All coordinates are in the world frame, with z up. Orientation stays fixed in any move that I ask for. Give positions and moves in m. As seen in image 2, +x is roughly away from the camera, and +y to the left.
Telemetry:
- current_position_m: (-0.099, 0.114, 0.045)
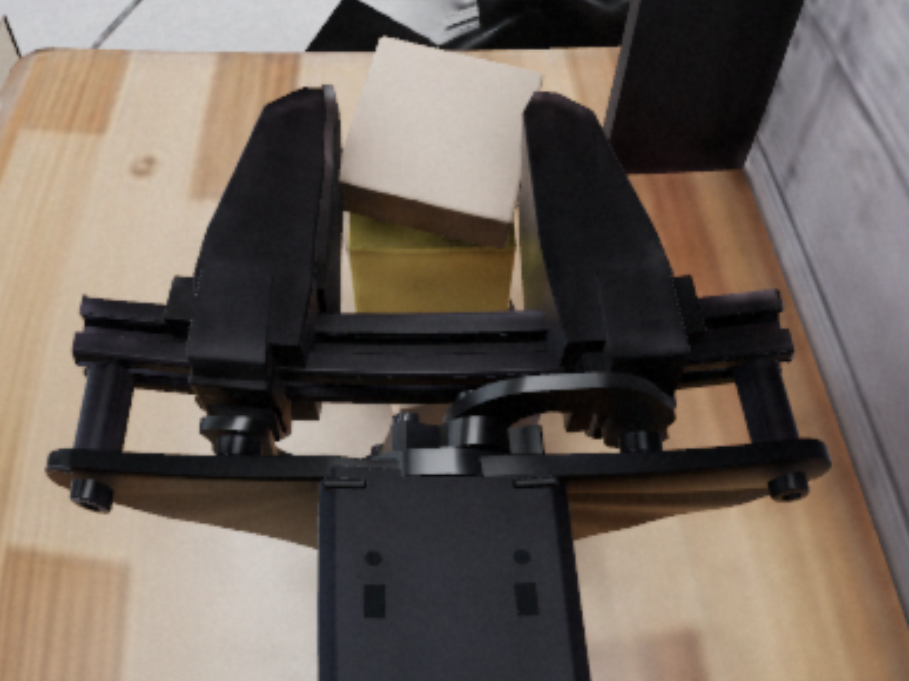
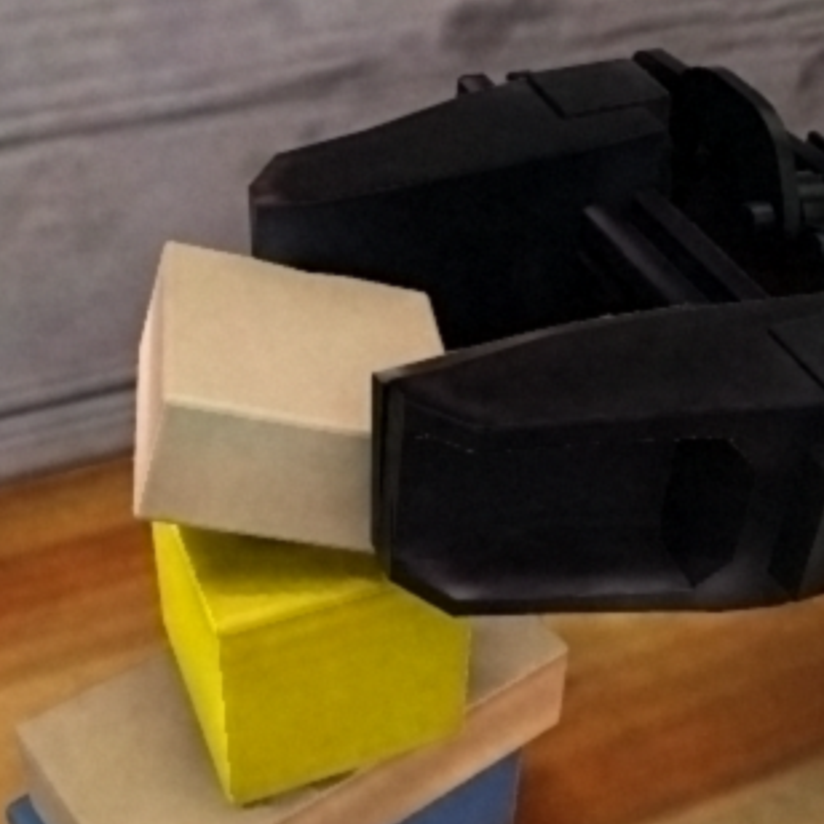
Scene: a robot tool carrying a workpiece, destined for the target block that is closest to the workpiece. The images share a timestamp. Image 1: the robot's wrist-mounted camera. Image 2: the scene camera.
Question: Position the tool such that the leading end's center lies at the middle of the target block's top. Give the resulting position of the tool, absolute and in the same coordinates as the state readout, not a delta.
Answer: (-0.100, 0.111, 0.040)

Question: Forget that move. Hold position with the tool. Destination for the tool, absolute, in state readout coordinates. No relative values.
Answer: (-0.099, 0.114, 0.045)
